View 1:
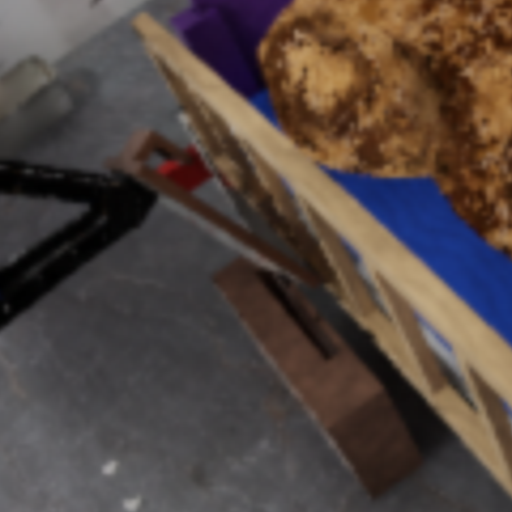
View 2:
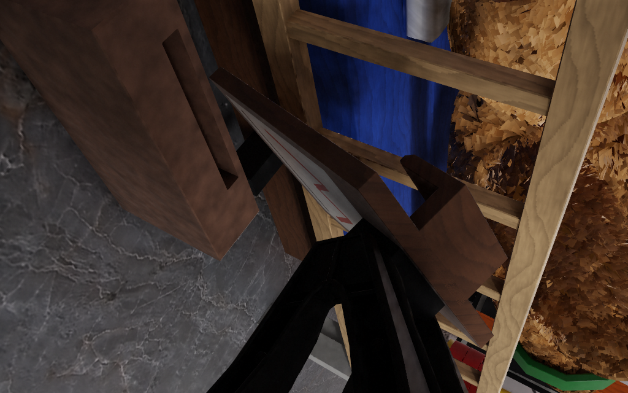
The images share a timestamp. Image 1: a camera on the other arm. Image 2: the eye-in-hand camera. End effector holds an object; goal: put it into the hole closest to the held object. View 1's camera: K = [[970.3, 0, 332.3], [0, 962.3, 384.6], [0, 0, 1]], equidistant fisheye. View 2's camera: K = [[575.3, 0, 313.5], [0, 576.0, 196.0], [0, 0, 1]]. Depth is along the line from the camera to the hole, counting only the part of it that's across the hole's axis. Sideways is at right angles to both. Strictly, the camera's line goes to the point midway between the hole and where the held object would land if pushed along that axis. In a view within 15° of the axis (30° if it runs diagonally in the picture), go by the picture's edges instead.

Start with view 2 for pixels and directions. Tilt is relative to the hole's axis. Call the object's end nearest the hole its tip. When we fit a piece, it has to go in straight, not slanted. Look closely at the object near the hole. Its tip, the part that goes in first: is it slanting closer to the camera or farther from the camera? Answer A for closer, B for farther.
B
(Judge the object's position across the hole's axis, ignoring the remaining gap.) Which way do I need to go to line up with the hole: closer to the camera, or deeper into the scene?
Closer to the camera.
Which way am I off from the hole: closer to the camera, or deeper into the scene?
Deeper into the scene.
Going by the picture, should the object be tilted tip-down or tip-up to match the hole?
tip-down
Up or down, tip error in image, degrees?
Up 9°
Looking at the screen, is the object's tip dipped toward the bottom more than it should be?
No
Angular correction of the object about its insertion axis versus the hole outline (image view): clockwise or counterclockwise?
clockwise
